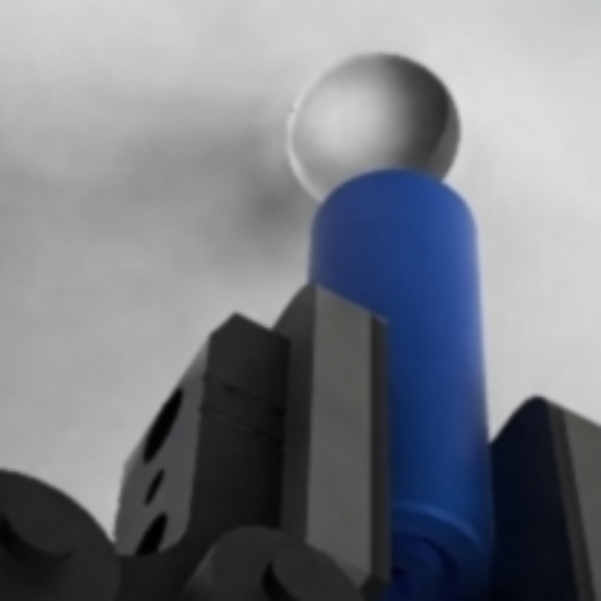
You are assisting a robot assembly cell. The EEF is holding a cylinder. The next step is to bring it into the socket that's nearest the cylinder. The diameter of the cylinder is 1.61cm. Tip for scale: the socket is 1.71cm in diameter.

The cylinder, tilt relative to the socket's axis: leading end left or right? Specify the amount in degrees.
10 degrees right
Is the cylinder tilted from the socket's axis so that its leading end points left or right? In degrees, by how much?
10 degrees right
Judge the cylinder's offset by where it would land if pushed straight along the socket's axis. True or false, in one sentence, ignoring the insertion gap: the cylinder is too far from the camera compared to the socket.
True, it is too far from the camera.
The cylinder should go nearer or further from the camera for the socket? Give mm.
Nearer, 6 mm.
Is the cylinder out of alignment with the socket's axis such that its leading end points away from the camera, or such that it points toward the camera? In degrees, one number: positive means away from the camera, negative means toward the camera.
-7
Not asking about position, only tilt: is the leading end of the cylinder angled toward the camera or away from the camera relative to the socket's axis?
toward
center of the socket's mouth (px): [373, 136]
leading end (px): [393, 238]
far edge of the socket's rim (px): [398, 211]
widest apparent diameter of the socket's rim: 173 px
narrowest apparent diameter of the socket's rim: 159 px
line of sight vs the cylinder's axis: 33 degrees
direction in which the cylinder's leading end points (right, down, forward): [0.01, -0.51, 0.86]
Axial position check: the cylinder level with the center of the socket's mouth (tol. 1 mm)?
no
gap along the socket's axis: 13 mm
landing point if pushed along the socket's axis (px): [377, 188]
